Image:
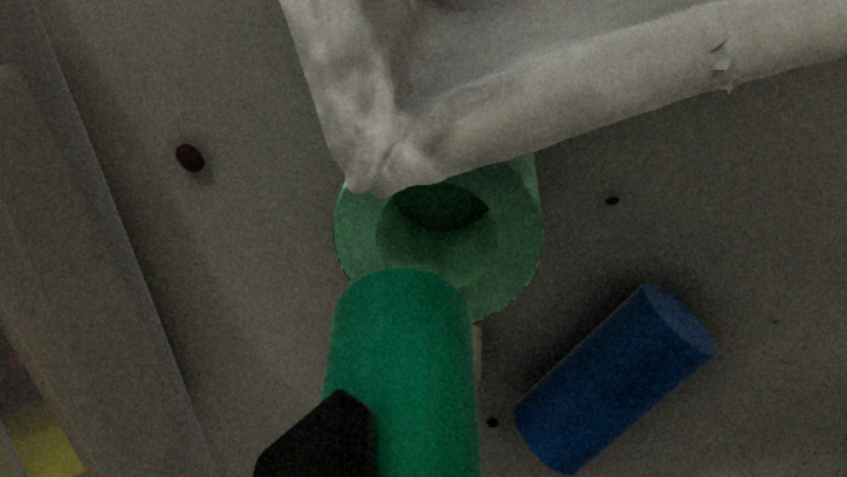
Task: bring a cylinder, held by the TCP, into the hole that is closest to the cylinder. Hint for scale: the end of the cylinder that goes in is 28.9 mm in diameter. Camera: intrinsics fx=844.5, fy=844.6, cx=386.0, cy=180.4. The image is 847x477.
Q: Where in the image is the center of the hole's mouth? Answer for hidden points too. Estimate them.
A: (436, 238)
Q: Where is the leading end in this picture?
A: (402, 322)
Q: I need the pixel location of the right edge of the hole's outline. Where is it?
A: (497, 246)
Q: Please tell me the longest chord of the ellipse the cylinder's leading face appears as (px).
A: 138
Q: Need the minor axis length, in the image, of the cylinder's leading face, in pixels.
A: 106
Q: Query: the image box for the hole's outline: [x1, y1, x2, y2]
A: [375, 181, 498, 291]
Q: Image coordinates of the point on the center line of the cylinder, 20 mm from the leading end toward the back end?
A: (399, 392)
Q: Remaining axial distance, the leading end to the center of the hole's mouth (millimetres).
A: 34.4 mm
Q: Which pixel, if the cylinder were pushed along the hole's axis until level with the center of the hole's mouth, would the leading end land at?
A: (415, 244)
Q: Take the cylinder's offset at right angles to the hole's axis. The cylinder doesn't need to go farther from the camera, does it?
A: No, it doesn't.
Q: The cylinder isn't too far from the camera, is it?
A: Yes, it is.
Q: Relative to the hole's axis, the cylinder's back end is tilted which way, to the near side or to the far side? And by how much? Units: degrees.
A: 7° to the far side
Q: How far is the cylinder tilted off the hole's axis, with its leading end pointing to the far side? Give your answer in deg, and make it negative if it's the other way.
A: -7
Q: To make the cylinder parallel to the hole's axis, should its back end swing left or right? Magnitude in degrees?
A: 5° left
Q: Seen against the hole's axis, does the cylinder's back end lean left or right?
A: Right
